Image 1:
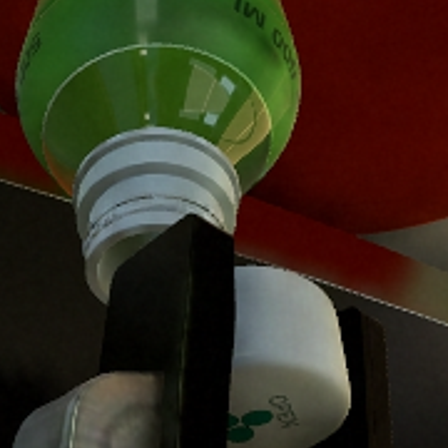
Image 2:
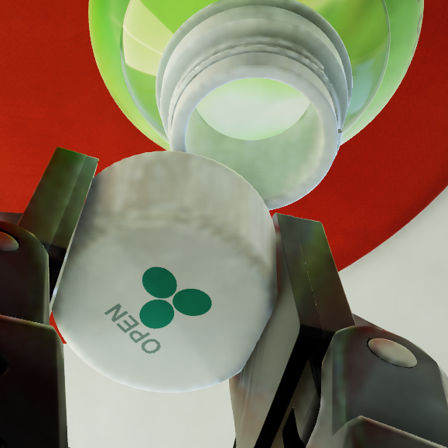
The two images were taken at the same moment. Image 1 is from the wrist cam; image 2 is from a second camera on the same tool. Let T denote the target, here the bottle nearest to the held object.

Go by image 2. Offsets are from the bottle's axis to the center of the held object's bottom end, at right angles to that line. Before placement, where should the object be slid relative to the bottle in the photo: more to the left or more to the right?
It should be slid more to the right.
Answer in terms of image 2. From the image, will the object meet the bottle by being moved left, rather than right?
No
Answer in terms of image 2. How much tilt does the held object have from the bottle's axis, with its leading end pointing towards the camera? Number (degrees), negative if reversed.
0
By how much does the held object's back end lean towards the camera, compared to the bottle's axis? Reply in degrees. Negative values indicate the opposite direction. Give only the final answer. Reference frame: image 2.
0
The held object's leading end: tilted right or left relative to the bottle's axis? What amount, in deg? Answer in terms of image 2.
0°
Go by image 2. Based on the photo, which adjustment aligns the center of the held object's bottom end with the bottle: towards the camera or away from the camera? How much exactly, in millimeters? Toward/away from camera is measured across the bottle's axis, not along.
towards, 8.8 mm
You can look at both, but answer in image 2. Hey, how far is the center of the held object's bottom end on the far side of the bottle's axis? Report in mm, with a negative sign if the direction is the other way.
8.8
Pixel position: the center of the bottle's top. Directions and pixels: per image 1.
[155, 275]
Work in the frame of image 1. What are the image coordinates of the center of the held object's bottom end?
[242, 326]
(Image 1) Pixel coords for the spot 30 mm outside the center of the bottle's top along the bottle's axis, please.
[156, 423]
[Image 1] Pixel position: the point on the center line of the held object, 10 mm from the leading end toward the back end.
[247, 378]
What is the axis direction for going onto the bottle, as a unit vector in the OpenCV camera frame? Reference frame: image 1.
[-0.08, -0.80, 0.59]
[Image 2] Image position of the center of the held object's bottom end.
[169, 239]
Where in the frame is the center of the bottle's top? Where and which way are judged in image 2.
[253, 142]
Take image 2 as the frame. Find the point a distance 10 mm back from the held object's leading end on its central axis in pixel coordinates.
[164, 278]
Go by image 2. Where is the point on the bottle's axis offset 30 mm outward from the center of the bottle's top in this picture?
[255, 248]
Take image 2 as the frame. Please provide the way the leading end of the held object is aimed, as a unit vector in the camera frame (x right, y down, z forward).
[0.17, -0.53, 0.83]
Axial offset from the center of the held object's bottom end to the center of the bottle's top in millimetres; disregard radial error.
14.9 mm
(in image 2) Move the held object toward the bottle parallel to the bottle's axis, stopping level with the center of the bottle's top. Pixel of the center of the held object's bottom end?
[176, 189]
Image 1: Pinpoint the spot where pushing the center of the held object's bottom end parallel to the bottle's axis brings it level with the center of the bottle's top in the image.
[235, 258]
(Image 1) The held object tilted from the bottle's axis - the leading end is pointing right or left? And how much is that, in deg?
0°
